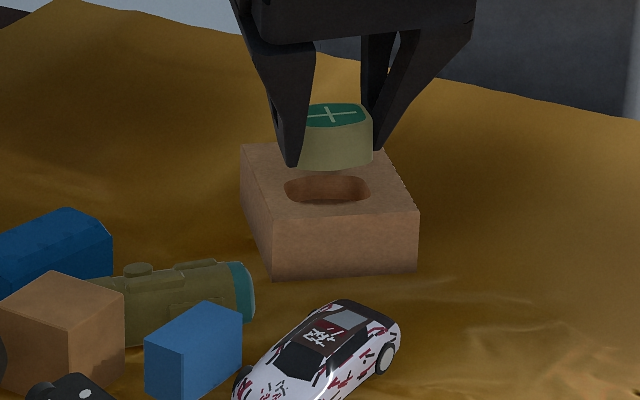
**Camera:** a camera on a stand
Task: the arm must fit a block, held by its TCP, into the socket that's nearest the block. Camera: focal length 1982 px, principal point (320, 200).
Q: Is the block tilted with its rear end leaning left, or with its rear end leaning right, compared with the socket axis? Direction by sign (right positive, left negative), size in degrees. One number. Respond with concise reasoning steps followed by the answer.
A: Lower end at (328, 156)
10 mm back along its center line: (328, 130)
If it were straight, that would be at (329, 130)
The difference has a component of 1.1 px left
At about 2.81 px/mm, that's 1.1 / 2.81 = 0.4 mm
Its rear end leans asin(0.4 / 10) = 2° that way, so its lower end points right
Answer: -2
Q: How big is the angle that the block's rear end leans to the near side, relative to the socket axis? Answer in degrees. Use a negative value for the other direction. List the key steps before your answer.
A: If it were straight, the block would be seen about 65° from end-on
It's seen about 65° from end-on
Its rear end leans 65 - 65 = 0°
Answer: 0
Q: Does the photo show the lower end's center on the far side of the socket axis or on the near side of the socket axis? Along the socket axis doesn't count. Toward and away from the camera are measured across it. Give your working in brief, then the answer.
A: Lower end at (328, 156), socket at (326, 189)
Gap along the axis ≈ 15.1 mm
Pushed straight in, it lands at (327, 194)
Its miss has a component of 4.6 px to the near side
Scale that way ≈ 1.2 px/mm
Offset = 4.6 / 1.2 = 3.8 mm
Answer: Near side
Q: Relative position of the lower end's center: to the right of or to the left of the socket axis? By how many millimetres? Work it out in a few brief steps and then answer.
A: Lower end at (328, 156), socket at (326, 189)
Gap along the axis ≈ 15.1 mm
Pushed straight in, it lands at (327, 194)
Its miss has a component of 0.8 px right
Scale that way ≈ 2.76 px/mm
Offset = 0.8 / 2.76 = 0.3 mm
Answer: Right, 0.3 mm
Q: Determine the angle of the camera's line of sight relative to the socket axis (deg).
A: 64°
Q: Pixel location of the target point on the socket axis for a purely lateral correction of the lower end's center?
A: (328, 151)
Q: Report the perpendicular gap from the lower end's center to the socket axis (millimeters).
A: 3.8 mm
